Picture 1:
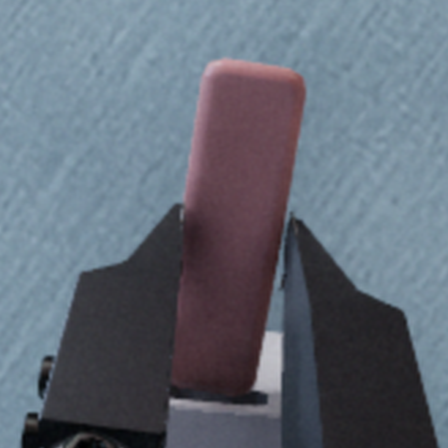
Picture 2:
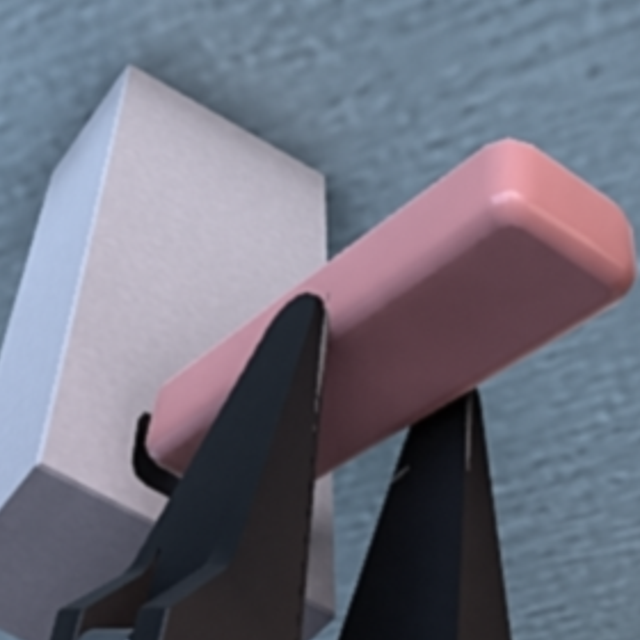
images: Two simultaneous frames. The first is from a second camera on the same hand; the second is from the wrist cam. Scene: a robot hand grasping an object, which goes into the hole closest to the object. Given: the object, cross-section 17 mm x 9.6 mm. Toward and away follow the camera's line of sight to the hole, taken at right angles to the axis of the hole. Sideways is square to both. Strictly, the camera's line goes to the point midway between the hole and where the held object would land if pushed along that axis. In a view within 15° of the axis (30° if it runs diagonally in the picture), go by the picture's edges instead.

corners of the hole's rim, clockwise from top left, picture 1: (168, 383), (268, 391), (267, 406), (159, 397)
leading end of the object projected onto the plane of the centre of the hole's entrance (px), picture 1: (206, 393)
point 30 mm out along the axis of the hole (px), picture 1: (228, 229)
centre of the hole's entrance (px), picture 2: (204, 476)
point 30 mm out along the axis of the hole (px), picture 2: (358, 307)
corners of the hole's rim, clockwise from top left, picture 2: (139, 405), (274, 475), (272, 550), (129, 477)
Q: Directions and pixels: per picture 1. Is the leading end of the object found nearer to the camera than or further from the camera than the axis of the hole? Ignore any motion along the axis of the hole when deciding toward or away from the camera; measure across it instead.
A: further
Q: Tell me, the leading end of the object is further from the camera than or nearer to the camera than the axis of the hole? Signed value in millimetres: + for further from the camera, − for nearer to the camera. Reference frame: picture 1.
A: +0.8
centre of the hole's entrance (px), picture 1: (215, 394)
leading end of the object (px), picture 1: (206, 384)
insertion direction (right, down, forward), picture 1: [-0.07, 1.00, -0.03]
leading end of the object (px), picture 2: (199, 456)
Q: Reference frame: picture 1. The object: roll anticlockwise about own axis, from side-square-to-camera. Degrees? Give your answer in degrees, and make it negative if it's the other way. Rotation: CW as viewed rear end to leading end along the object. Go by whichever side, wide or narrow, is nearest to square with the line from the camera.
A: -1
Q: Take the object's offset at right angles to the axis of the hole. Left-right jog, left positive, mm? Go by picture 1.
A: -1.8 mm
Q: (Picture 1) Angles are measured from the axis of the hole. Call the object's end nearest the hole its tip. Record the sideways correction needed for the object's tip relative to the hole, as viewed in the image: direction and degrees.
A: Right, 4°
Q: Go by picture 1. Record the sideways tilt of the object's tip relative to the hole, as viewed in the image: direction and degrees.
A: Left, 4°
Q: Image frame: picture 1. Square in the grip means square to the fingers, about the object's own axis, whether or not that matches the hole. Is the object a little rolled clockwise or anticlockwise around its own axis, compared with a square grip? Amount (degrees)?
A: 5 degrees clockwise
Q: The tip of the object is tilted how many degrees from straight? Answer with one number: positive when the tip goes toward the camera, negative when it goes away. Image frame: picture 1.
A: -12°
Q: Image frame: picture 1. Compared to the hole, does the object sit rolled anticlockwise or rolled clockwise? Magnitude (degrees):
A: 2 degrees anticlockwise
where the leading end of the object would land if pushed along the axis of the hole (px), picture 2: (191, 465)
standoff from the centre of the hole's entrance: 1.6 mm
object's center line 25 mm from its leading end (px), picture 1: (227, 253)
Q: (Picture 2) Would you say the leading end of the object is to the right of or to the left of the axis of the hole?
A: left
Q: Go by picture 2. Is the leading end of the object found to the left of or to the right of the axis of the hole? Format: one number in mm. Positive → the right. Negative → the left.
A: -1.9
